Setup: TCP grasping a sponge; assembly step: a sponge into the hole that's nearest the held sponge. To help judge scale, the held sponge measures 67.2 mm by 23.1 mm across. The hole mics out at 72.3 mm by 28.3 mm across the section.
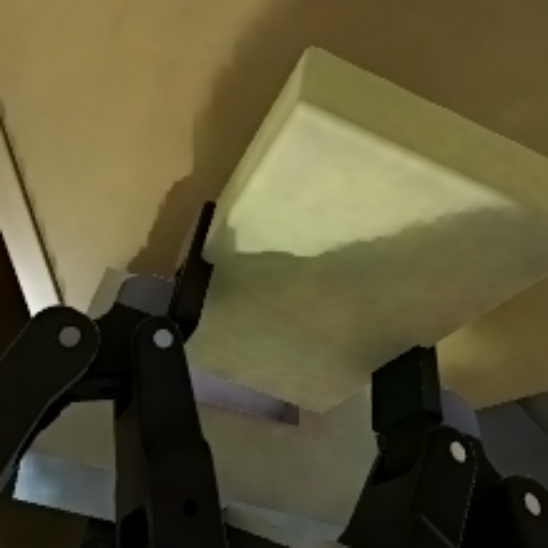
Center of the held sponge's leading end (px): (240, 352)
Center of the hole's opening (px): (215, 373)
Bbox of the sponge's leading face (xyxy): [141, 291, 324, 416]
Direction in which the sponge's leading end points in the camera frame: [-0.38, 0.65, 0.66]
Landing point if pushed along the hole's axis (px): (215, 405)
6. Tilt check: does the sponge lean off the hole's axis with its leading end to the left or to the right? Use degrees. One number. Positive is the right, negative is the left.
-9.9
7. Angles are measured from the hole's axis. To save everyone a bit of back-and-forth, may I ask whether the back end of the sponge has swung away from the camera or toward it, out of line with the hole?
Toward
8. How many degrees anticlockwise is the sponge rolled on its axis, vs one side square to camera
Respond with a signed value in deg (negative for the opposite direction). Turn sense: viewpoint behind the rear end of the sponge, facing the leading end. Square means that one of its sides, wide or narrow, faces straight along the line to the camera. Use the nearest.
31.2
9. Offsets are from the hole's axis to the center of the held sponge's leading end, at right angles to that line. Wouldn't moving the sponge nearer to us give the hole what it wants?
No
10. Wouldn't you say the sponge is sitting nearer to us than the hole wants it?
Yes
